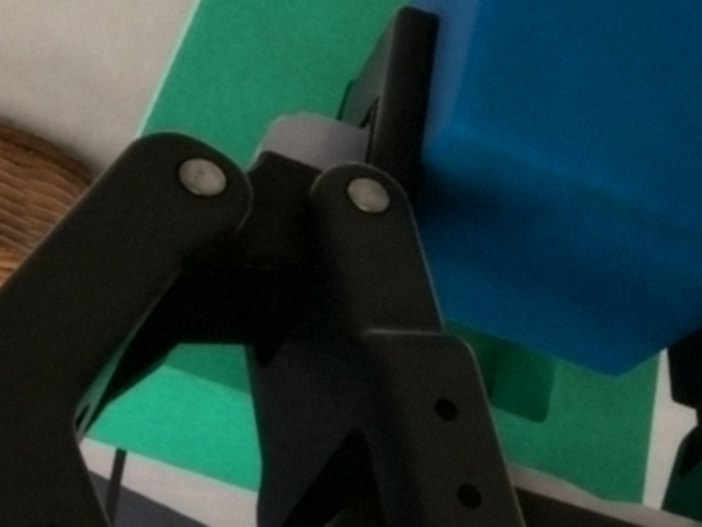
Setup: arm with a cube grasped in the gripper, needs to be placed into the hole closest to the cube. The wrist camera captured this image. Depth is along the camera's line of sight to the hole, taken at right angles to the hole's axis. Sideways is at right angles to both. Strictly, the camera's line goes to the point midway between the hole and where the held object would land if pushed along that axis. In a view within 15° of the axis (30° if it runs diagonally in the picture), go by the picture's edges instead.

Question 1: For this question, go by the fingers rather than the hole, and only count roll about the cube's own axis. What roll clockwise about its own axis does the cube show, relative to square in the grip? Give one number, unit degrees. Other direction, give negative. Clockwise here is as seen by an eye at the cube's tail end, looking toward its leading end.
0

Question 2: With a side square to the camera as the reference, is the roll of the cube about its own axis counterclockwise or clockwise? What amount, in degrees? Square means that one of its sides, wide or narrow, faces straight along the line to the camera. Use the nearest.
Counterclockwise, 30°

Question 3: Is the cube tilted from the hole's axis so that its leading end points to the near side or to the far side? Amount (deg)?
Far side, 1°

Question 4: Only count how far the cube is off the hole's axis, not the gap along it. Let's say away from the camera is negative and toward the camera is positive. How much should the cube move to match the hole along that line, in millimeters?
-6 mm

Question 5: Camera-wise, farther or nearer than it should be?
Nearer
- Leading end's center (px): [502, 192]
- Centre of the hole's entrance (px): [444, 245]
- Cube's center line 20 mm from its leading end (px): [558, 139]
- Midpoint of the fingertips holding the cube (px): [556, 111]
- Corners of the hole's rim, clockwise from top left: [349, 76], [588, 180], [545, 425], [267, 324]
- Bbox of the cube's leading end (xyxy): [320, 16, 649, 382]
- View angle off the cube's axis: 35°
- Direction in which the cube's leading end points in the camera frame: [-0.46, 0.47, 0.76]
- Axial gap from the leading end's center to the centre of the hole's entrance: 32 mm
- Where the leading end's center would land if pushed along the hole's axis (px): [425, 265]
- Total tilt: 1°
